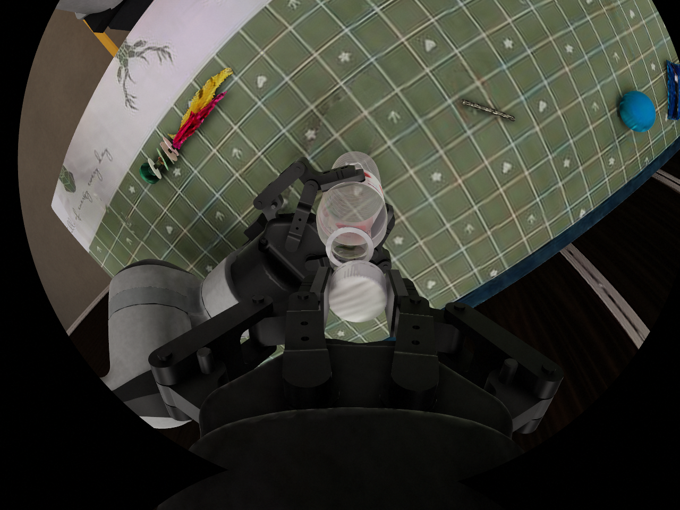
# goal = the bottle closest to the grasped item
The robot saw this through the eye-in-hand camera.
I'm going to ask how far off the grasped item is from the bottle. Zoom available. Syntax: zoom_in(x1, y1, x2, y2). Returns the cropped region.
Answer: zoom_in(290, 190, 420, 320)
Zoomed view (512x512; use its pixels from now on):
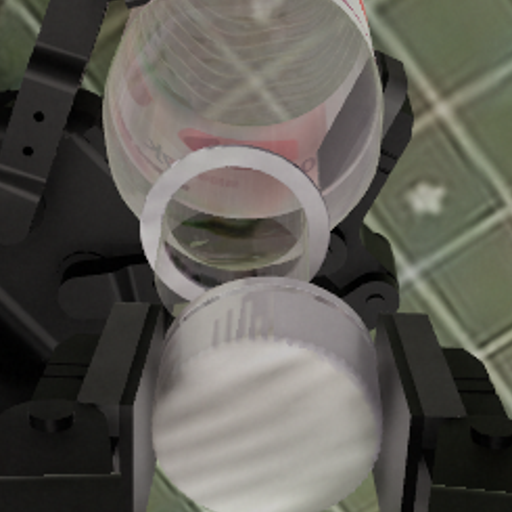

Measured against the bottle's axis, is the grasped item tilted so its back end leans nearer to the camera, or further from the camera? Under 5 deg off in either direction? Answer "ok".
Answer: ok

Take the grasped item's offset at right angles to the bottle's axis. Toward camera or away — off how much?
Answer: 2 mm toward the camera.
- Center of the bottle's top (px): [234, 233]
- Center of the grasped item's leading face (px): [268, 370]
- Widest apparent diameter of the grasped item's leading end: 218 px
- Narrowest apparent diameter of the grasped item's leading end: 179 px
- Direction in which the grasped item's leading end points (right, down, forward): [0.07, -0.49, 0.87]
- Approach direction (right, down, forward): [0.06, -0.51, 0.86]
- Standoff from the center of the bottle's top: 43 mm
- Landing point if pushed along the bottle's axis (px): [270, 225]
